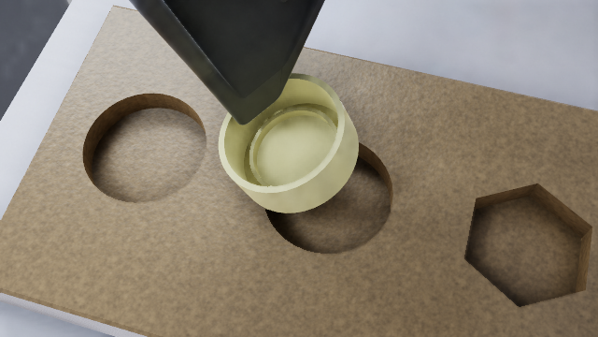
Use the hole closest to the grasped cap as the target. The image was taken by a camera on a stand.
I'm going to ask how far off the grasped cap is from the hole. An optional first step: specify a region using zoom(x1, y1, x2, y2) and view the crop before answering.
zoom(160, 27, 470, 337)
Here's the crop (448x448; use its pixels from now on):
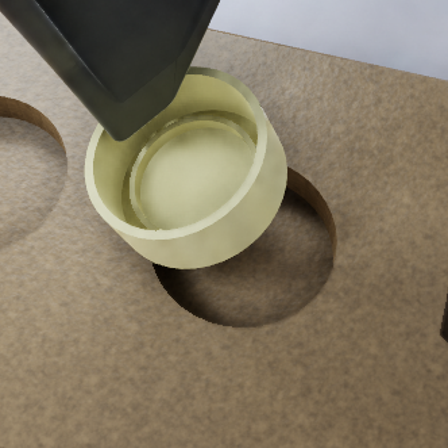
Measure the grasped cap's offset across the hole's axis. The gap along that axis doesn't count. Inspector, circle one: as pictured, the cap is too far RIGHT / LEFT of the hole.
Left
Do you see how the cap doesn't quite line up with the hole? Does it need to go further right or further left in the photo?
It needs to go further right.
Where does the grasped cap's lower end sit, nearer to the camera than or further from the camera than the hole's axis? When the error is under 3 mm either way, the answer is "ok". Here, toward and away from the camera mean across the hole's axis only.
further
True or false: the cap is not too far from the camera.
False
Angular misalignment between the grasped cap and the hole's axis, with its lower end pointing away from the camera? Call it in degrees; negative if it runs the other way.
-1
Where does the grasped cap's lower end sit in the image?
(200, 186)
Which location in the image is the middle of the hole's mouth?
(242, 238)
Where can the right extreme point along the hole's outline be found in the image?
(336, 234)
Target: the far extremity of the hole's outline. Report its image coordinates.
(238, 156)
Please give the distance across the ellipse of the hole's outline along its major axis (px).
187 px
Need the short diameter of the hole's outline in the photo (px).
170 px
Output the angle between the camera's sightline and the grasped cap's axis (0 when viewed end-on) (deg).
34°
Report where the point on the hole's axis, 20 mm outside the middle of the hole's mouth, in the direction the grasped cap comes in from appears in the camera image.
(242, 185)
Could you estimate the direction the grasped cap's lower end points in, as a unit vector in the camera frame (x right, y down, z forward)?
[0.33, 0.42, 0.84]
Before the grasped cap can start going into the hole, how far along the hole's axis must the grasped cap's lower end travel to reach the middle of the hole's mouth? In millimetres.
9 mm
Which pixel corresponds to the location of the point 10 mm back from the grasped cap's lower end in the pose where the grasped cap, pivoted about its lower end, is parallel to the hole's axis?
(198, 157)
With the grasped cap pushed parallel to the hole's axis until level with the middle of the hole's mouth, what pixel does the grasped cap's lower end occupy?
(202, 209)
